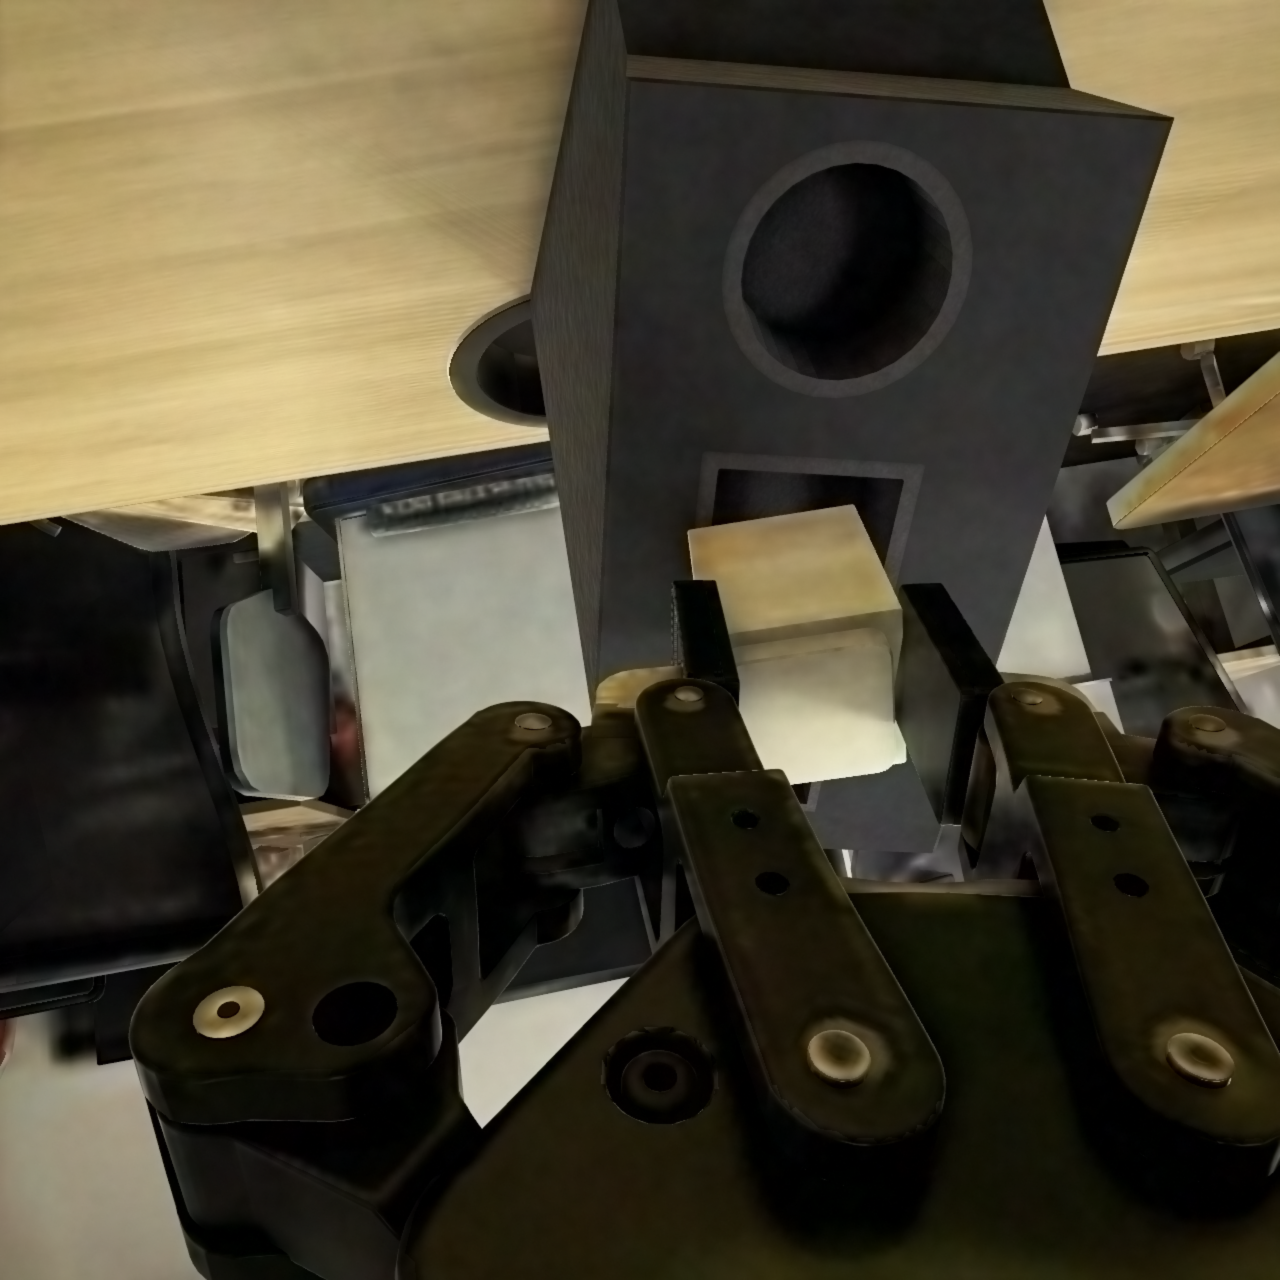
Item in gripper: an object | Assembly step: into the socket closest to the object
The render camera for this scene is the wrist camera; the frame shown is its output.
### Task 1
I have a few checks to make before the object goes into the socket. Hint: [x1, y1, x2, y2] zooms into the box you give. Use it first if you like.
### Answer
[530, 400, 920, 790]
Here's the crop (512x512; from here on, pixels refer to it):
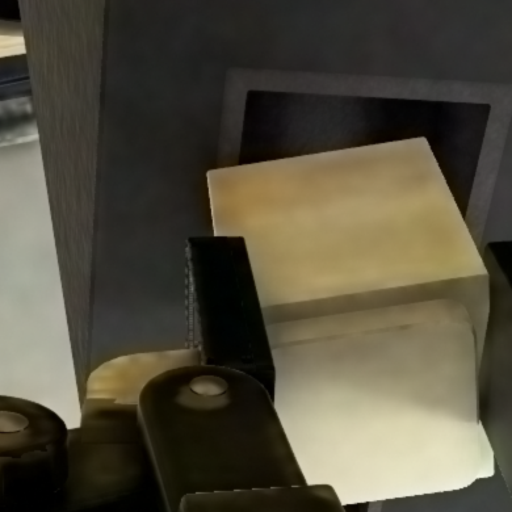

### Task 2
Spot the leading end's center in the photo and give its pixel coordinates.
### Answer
(325, 247)

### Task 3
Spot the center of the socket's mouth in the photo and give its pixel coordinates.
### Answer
(350, 204)

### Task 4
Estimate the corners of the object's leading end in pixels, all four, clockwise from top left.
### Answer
(206, 169), (425, 135), (435, 318), (233, 348)

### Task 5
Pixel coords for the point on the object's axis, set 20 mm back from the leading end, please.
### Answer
(344, 319)

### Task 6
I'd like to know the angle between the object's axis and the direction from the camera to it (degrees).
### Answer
31

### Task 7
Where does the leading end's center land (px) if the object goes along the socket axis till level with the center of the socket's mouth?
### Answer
(317, 214)

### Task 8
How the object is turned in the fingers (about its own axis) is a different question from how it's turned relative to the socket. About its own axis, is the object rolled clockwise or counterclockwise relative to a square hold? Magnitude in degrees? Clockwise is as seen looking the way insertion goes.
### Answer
10° counterclockwise

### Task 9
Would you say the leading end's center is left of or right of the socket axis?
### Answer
left

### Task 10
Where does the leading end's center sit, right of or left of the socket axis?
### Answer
left

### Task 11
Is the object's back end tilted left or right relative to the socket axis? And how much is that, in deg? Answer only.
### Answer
1° right

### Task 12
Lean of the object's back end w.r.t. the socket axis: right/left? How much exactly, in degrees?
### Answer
1° right

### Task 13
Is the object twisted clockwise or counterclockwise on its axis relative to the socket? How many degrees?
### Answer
13° counterclockwise

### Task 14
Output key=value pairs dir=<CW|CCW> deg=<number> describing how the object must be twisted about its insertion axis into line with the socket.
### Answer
dir=CW deg=13

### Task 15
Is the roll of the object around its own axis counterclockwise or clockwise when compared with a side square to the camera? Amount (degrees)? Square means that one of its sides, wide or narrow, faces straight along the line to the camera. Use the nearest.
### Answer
8° clockwise

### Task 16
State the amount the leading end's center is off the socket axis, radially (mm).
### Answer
5.4
